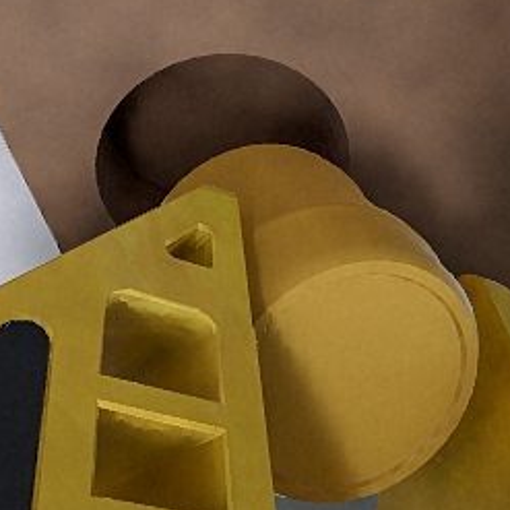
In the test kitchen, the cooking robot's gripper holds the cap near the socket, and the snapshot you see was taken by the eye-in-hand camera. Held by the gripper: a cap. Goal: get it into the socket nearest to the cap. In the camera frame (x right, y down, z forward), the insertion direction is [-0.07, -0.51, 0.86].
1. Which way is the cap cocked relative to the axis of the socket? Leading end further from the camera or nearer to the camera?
further

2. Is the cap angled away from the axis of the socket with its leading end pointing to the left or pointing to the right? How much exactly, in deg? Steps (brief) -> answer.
Leading end at (258, 256)
30 mm back along its center line: (340, 367)
If it were straight, that would be at (286, 420)
The difference has a component of 61.1 px to the right
At about 8.88 px/mm, that's 61.1 / 8.88 = 6.9 mm
Its tail end leans asin(6.9 / 30) = 13° that way, so its leading end points to the left
=> 13 degrees left

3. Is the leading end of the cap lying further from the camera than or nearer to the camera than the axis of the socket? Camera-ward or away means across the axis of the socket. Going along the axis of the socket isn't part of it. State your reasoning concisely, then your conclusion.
Leading end at (258, 256), socket at (223, 168)
Gap along the axis ≈ 10.0 mm
Pushed straight in, it lands at (250, 215)
Its miss has a component of 50.5 px further from the camera
Scale that way ≈ 5.56 px/mm
Offset = 50.5 / 5.56 = 9.1 mm
=> further

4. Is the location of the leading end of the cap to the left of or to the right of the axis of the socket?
right
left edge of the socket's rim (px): (97, 189)
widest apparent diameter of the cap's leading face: 238 px
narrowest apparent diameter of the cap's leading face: 206 px
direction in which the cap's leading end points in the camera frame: [-0.26, -0.30, 0.92]
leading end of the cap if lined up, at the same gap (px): (229, 208)
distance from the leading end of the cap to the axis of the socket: 9.5 mm
